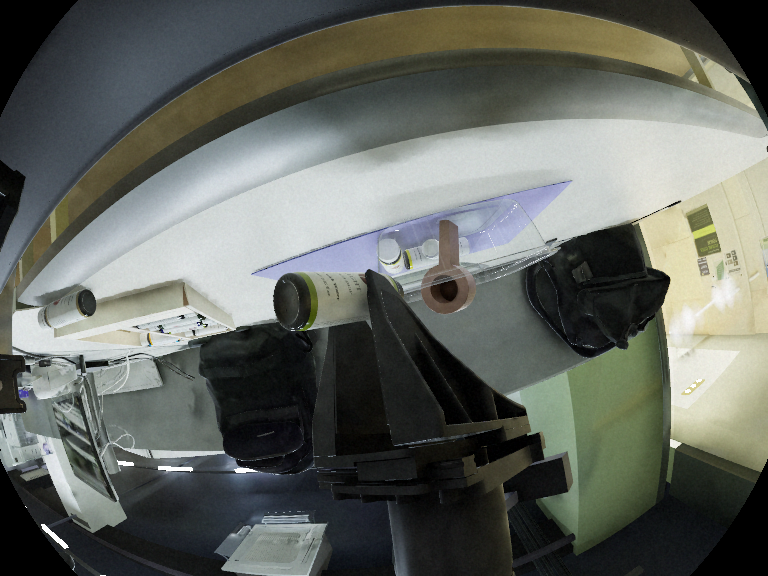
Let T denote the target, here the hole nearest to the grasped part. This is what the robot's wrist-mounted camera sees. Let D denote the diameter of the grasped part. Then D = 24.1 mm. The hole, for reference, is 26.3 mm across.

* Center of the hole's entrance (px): [443, 289]
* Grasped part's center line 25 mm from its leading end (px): [362, 296]
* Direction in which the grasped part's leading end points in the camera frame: [0.61, -0.03, 0.79]
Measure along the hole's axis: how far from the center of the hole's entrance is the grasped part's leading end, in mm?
Can't tell exactly at this size: roughly 96 to 124 mm. A closer look would settle it.
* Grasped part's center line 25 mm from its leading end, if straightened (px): [367, 296]
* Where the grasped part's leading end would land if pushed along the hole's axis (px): [448, 289]
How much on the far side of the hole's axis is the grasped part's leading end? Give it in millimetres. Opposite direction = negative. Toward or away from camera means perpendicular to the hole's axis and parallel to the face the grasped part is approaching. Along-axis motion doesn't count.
-5
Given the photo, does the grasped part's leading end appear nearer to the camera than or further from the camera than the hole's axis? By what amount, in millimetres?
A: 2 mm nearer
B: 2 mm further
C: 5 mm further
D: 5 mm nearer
D
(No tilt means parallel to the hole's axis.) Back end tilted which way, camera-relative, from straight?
Away from the camera.
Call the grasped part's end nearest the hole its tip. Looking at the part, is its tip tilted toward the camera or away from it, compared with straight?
toward
